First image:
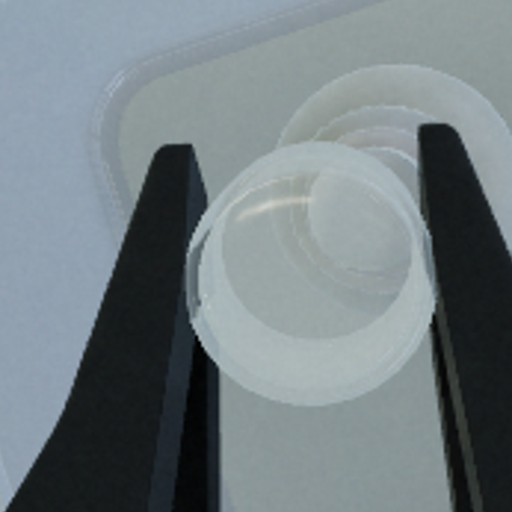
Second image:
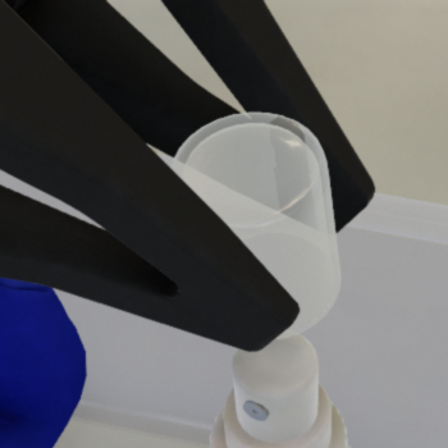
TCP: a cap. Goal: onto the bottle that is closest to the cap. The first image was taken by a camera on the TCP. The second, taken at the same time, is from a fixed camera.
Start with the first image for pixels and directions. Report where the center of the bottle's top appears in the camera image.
[369, 209]

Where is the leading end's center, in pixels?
[317, 246]

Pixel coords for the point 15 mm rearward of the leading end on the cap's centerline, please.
[313, 266]

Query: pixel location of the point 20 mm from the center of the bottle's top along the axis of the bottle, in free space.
[352, 220]

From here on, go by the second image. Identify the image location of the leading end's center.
[270, 283]

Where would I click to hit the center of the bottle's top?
[275, 359]

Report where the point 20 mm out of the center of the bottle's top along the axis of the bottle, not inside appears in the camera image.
[271, 277]

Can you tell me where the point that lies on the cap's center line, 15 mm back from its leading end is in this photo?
[258, 220]

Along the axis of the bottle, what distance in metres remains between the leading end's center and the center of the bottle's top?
0.0124 m

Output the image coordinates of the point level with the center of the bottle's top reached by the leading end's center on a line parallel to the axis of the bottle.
[273, 333]

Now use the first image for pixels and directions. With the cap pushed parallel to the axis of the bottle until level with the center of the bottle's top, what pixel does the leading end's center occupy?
[330, 238]

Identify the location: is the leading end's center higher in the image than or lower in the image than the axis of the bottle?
lower

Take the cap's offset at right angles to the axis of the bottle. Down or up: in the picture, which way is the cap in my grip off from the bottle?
down

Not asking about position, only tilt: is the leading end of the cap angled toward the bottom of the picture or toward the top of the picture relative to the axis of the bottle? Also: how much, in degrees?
up, 3 degrees

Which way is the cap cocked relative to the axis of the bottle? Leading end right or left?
left

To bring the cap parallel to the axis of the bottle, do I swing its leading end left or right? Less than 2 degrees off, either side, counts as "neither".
right

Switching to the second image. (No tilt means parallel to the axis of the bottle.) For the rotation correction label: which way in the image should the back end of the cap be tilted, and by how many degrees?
Right, 5°

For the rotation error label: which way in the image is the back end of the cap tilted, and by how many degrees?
Left, 5°
